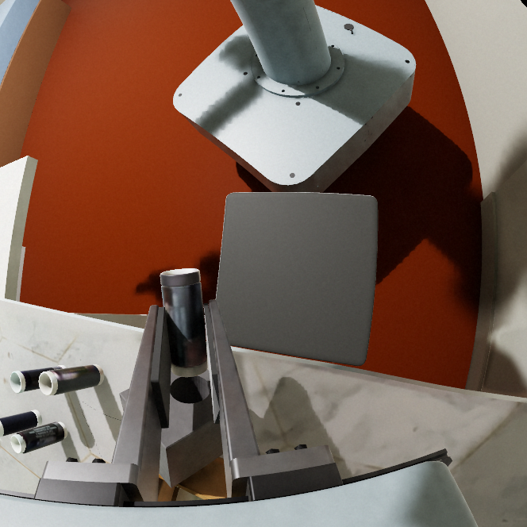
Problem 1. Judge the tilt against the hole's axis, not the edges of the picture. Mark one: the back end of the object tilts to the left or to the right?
left
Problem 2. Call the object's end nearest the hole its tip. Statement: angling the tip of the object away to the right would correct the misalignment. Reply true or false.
false
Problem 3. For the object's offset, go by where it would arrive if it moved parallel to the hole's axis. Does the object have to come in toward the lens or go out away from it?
out
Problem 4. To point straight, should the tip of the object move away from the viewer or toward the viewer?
away
